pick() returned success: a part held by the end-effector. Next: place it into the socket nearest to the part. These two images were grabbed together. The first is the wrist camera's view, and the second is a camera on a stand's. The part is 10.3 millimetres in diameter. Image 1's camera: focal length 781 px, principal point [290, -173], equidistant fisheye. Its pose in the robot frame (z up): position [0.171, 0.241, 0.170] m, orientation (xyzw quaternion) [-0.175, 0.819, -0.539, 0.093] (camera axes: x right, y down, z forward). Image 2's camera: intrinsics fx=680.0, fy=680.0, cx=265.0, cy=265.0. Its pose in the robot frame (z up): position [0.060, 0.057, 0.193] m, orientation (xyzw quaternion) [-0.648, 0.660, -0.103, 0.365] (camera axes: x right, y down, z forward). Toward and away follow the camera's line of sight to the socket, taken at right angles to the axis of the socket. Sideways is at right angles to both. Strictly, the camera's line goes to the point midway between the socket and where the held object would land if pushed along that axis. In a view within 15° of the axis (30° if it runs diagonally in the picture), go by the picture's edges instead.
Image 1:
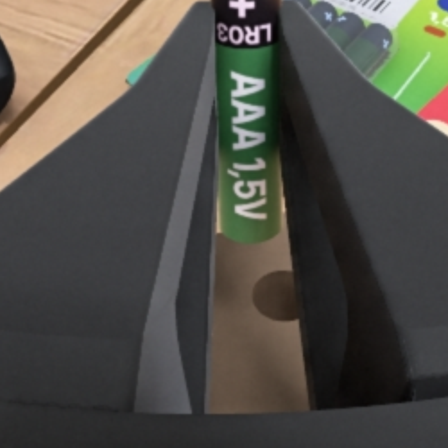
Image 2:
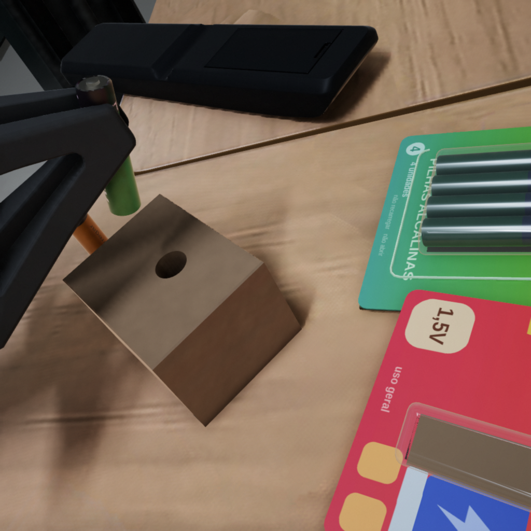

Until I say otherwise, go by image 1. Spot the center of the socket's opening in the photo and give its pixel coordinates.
[283, 295]

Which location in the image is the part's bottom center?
[250, 227]

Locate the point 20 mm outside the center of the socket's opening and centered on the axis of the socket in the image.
[287, 235]

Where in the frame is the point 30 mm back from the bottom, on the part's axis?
[247, 61]

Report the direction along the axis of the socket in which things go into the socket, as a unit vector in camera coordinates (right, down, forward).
[-0.04, 0.92, 0.40]

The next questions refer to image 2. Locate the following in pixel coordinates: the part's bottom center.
[125, 207]

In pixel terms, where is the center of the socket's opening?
[170, 264]

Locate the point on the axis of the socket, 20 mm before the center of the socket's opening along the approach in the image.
[142, 226]

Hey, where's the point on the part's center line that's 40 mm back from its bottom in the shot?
[95, 94]

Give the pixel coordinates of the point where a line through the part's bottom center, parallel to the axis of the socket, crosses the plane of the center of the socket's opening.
[161, 255]

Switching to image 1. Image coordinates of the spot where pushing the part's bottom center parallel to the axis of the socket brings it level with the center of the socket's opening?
[250, 305]

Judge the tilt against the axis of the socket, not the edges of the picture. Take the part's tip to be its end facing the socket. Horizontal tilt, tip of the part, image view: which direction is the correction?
Left

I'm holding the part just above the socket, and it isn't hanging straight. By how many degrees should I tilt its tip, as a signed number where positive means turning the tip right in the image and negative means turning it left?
-2.1°

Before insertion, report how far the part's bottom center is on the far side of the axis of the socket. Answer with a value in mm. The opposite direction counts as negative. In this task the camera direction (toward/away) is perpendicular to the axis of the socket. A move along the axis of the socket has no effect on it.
-2.5

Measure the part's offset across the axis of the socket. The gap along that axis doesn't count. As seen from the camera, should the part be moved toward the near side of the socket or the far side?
far

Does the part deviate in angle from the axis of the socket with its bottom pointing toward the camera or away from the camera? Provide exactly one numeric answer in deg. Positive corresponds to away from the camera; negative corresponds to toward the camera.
-17.6
